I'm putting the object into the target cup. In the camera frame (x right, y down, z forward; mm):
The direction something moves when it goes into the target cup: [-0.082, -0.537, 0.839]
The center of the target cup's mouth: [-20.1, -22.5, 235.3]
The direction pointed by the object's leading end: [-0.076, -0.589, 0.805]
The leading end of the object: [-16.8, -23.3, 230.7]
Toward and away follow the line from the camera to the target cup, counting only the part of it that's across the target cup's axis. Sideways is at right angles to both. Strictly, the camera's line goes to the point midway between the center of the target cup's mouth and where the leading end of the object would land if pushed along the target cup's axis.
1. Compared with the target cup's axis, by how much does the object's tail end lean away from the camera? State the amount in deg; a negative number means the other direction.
4
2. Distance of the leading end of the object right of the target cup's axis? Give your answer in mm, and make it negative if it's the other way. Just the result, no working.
3.0
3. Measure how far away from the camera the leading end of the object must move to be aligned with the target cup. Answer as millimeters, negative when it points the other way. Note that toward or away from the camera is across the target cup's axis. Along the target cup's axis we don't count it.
3.2
